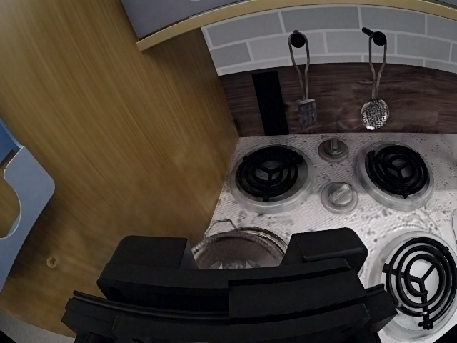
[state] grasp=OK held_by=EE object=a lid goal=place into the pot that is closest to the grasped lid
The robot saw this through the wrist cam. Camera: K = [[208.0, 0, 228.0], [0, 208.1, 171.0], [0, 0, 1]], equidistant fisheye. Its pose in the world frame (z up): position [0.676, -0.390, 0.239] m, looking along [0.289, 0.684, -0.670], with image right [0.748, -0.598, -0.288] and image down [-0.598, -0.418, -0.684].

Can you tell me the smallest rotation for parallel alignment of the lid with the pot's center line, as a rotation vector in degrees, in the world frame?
[-11, -12, 0]

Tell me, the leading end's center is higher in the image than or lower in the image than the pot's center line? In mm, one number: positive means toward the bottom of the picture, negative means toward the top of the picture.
+13.3

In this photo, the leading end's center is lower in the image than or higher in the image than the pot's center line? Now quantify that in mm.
13.3 mm lower

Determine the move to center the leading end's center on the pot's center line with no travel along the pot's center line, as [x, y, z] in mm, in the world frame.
[9.7, 9.4, 0.0]

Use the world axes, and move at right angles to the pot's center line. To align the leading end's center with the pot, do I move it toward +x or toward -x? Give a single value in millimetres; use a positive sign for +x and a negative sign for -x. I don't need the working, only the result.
+9.7

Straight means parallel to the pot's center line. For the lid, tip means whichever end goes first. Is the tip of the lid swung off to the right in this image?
No.

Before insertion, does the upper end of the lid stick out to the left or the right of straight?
right

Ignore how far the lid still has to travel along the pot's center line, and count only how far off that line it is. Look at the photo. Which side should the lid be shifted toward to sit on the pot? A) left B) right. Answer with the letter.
B

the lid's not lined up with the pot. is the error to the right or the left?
to the left

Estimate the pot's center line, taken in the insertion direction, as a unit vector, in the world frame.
[0.00, 0.00, -1.00]
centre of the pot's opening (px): (241, 272)
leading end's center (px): (234, 280)
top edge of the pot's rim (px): (240, 228)
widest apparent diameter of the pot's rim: 102 px
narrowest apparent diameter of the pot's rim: 92 px
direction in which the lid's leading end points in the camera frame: [0.00, 0.70, 0.71]
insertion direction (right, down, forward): [0.29, 0.68, 0.67]
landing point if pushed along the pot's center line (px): (240, 285)
